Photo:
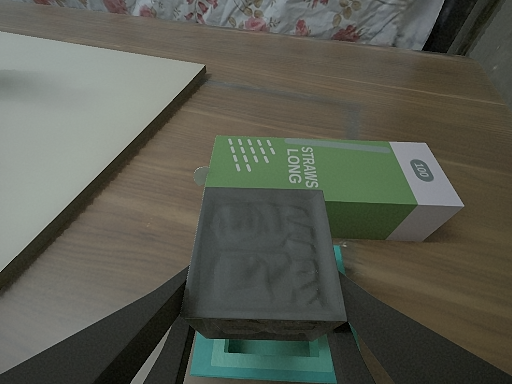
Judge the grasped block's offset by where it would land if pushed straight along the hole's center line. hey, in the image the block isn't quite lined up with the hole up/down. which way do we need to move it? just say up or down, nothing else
down
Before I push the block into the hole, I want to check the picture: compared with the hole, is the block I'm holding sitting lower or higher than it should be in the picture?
higher
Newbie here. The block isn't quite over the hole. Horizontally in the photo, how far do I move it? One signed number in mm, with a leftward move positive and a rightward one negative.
-7.9 mm
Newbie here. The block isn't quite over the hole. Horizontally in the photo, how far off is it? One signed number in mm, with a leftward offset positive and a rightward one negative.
+7.9 mm
